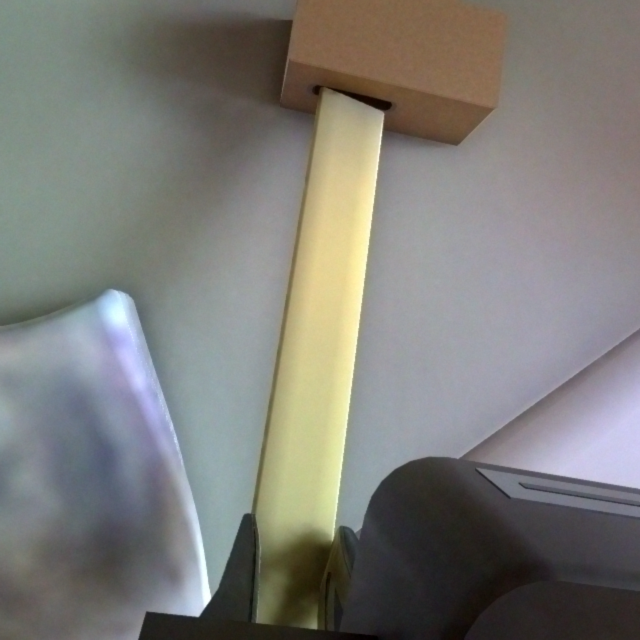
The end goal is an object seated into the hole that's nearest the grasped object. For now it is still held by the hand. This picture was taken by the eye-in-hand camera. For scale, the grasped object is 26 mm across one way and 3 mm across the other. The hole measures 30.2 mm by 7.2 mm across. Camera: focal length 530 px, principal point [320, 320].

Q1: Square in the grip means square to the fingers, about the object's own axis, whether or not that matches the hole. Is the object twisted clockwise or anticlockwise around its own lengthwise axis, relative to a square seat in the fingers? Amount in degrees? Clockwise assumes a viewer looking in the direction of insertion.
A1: 12° clockwise
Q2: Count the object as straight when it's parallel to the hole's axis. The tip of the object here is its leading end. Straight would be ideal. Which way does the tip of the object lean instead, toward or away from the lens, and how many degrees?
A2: Away from the lens, 9°
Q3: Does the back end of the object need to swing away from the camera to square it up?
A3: Yes
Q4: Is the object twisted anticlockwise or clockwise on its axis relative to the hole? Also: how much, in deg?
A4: 12° clockwise
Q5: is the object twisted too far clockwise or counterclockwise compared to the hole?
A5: clockwise
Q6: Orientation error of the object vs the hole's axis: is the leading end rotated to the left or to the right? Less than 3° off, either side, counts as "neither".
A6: neither
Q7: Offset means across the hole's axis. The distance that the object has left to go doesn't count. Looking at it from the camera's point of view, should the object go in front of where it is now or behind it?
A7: behind
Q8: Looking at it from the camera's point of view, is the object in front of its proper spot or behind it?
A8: front
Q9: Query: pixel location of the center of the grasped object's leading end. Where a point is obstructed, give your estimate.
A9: [352, 101]
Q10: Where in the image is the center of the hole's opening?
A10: [352, 98]
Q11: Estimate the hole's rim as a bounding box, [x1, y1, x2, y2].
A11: [310, 83, 394, 111]
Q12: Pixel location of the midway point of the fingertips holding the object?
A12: [291, 538]
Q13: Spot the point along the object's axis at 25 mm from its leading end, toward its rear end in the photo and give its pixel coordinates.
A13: [344, 161]
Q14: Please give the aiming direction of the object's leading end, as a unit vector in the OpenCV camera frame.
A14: [0.13, -0.95, 0.28]
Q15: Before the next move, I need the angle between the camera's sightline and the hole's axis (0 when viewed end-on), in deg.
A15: 60
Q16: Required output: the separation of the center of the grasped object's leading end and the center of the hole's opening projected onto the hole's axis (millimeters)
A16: 2.3
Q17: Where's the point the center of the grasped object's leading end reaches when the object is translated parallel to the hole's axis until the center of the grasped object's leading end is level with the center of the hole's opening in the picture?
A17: [353, 95]
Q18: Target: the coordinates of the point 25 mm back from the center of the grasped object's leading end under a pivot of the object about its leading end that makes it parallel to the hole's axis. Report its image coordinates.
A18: [343, 166]
